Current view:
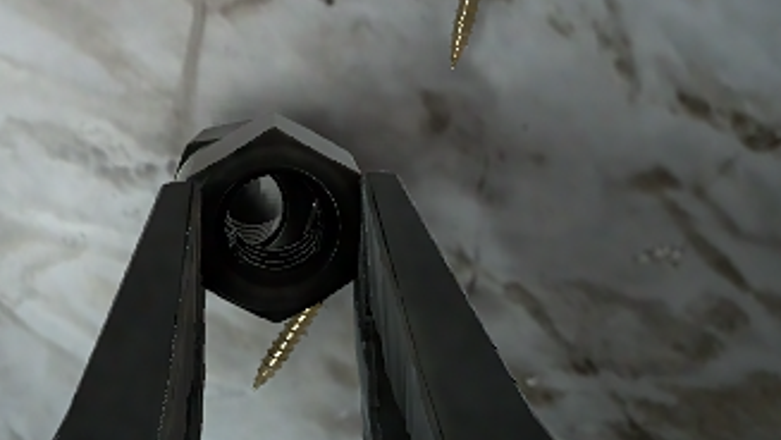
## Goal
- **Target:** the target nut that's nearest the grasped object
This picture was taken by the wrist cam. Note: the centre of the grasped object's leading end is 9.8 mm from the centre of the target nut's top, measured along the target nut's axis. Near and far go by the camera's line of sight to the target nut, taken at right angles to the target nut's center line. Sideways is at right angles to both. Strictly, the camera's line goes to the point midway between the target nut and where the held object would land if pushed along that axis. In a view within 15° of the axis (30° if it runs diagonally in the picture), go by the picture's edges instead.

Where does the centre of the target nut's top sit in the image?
(237, 207)

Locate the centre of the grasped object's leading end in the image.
(272, 198)

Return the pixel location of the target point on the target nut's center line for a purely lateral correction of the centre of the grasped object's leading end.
(223, 230)

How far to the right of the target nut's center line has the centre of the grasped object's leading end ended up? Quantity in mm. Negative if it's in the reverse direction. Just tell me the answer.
4

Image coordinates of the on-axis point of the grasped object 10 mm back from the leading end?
(274, 224)

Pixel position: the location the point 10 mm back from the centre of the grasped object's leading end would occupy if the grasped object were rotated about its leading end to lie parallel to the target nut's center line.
(260, 223)

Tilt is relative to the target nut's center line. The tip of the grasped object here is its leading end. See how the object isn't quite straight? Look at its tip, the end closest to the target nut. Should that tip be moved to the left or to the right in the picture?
Right

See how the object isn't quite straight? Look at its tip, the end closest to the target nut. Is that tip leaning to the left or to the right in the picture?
Left

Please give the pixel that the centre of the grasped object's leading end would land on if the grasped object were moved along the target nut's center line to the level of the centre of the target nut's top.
(282, 178)

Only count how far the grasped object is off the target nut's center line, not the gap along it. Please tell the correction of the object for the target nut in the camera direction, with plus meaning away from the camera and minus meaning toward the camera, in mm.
+7 mm

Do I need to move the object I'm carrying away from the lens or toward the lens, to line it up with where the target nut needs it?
I need to move it away from the lens.
